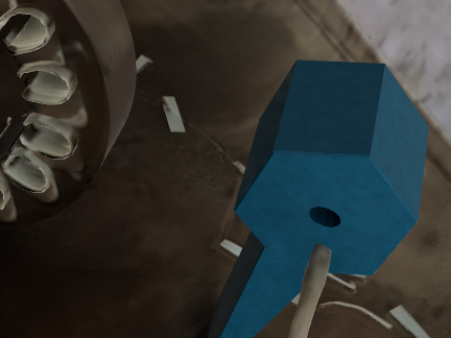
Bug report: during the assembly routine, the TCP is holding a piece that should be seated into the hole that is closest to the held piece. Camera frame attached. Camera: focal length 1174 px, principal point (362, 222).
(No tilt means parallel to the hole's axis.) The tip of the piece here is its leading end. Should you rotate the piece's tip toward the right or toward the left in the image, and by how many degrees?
Toward the left, 3°
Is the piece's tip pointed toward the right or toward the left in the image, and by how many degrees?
Toward the right, 3°
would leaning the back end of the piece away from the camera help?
yes
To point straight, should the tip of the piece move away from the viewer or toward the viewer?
toward
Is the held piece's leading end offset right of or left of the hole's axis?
right
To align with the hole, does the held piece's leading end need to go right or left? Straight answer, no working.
left
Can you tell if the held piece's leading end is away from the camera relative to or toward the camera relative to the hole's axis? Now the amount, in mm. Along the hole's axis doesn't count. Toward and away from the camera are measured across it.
4.6 mm toward
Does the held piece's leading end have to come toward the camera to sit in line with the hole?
no
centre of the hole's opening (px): (324, 217)
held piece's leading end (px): (324, 246)
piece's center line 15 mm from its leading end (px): (311, 288)
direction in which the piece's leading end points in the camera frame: [0.14, -0.55, 0.82]
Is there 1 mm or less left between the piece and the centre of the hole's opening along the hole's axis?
no
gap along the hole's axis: 14.0 mm
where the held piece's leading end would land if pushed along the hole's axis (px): (332, 203)
